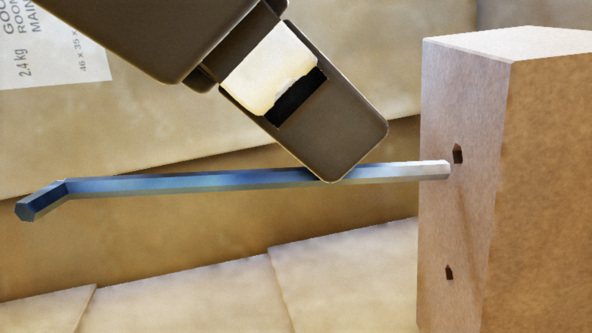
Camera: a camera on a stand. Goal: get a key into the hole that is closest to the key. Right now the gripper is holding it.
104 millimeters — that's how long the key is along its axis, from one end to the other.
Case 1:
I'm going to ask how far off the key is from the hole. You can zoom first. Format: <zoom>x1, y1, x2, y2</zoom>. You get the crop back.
<zoom>360, 70, 500, 210</zoom>
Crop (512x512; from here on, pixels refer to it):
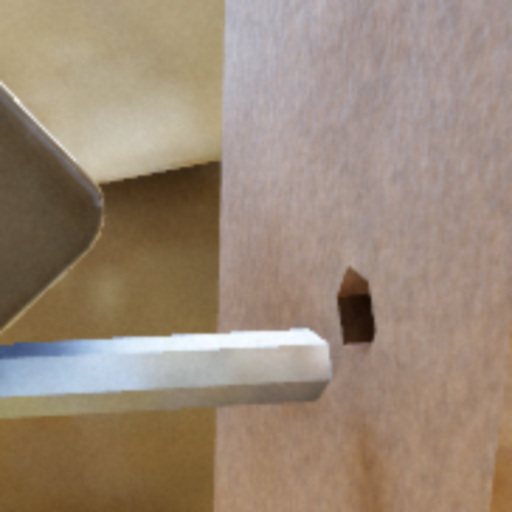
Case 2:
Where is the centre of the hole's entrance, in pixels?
(355, 314)
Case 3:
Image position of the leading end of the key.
(315, 365)
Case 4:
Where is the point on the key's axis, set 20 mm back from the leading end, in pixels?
(57, 378)
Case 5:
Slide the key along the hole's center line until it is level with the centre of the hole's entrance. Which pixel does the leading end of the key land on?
(346, 362)
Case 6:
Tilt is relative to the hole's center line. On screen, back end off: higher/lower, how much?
Higher, 3°
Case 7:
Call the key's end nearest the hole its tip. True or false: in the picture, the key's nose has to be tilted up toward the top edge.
True
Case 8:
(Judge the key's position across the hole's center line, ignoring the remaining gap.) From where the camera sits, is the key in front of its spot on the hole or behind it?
behind
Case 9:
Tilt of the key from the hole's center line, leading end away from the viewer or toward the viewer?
Away
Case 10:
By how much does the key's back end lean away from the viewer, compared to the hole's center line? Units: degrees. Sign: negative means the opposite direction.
-9
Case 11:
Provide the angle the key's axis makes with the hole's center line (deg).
9°
